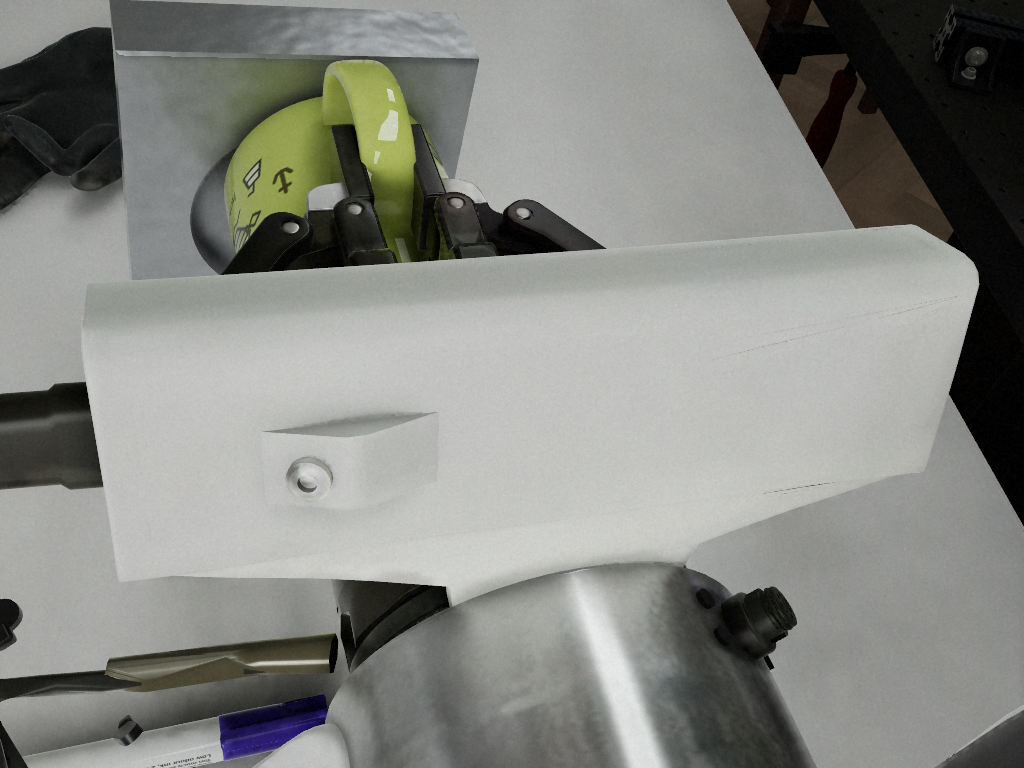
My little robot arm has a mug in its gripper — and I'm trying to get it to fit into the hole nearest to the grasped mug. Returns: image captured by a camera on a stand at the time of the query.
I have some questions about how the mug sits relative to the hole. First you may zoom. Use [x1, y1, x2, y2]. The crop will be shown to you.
[90, 0, 640, 550]
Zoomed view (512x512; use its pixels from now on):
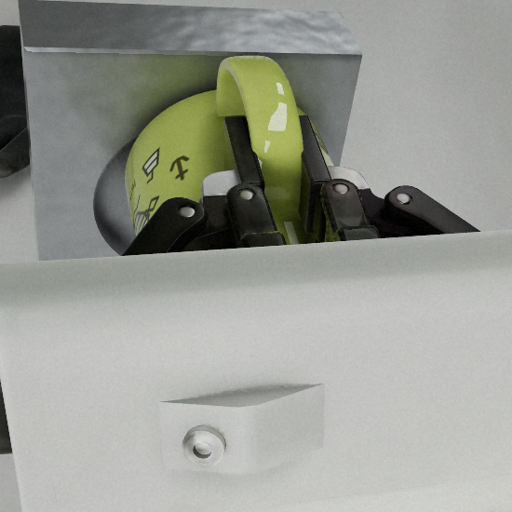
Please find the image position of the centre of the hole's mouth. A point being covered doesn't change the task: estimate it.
[196, 202]
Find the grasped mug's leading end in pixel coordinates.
[227, 174]
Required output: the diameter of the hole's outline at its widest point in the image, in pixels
202 px
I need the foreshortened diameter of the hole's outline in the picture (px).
154 px
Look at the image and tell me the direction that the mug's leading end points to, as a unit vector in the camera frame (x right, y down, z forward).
[-0.29, -0.74, 0.61]
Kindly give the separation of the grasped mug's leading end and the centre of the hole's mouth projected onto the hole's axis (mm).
2.7 mm
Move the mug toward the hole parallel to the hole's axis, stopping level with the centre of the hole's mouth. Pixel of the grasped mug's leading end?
[226, 170]
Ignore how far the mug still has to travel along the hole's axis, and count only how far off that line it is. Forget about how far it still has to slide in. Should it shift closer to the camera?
No
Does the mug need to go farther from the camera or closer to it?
Farther from the camera, by 12.5 mm.
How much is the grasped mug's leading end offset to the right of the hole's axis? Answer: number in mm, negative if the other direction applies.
15.7
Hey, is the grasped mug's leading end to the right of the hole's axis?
yes
